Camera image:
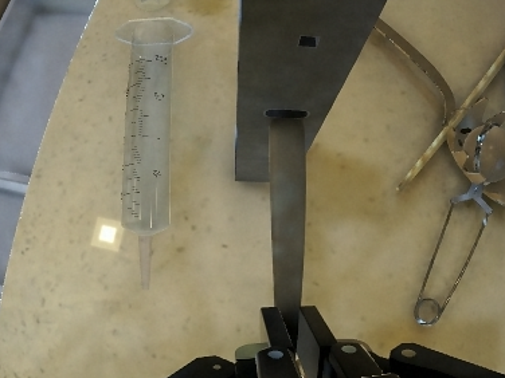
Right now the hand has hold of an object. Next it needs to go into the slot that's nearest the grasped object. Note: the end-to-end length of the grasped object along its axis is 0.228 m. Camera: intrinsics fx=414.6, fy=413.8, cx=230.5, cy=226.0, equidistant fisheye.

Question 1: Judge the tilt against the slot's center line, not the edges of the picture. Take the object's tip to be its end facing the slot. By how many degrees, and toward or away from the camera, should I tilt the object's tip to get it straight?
9.4 degrees, away from the camera.

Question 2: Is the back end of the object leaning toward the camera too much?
No

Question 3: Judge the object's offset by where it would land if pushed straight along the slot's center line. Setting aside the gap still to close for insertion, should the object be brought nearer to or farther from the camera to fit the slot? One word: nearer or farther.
nearer
